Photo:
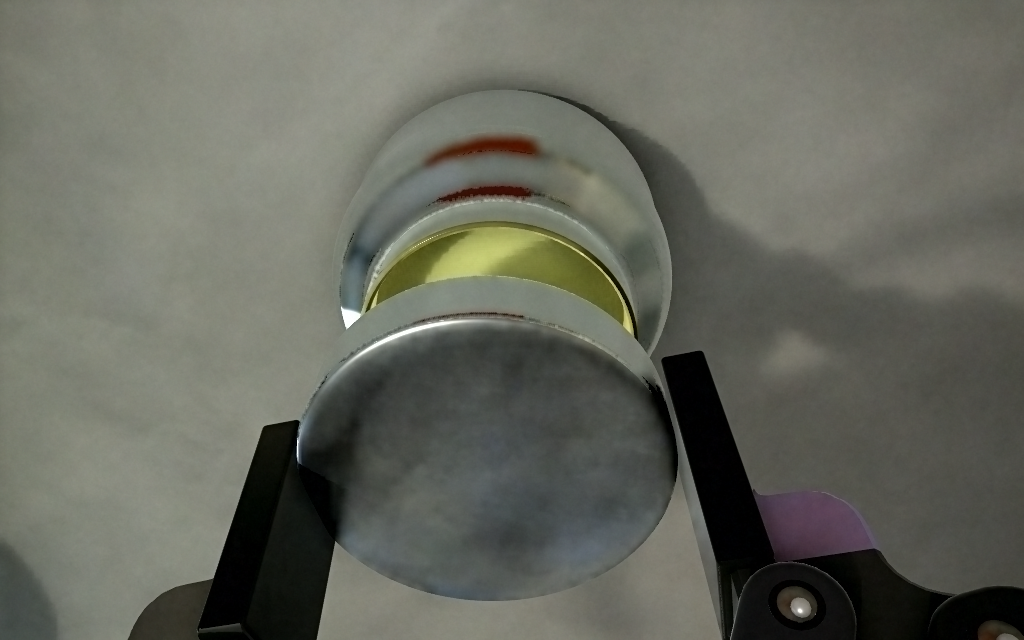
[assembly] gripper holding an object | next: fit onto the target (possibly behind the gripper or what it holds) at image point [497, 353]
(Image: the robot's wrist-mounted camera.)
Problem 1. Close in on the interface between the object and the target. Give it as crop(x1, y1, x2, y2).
crop(220, 60, 790, 630)
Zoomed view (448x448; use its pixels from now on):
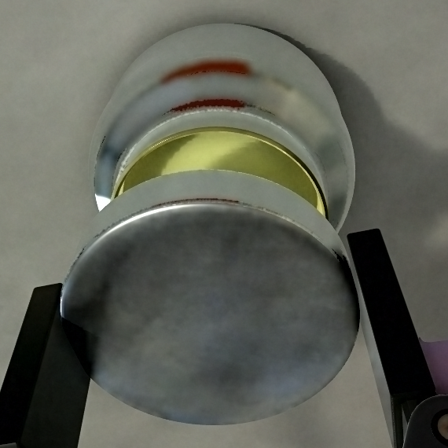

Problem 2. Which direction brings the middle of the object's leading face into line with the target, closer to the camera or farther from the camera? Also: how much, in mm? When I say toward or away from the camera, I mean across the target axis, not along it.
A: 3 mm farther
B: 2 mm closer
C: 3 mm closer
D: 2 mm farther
C

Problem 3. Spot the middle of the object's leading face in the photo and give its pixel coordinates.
(211, 291)

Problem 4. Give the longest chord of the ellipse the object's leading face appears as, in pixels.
278 px

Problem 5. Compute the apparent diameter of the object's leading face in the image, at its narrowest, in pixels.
216 px

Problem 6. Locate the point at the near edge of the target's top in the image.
(225, 127)

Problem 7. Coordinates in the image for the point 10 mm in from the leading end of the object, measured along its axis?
(210, 321)

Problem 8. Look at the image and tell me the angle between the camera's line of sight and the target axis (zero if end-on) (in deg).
32.6°

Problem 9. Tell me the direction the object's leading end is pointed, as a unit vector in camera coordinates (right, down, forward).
[0.01, -0.51, 0.86]

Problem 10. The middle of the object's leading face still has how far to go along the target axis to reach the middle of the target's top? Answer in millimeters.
21 mm

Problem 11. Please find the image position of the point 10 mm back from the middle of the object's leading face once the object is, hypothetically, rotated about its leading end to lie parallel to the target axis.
(209, 320)
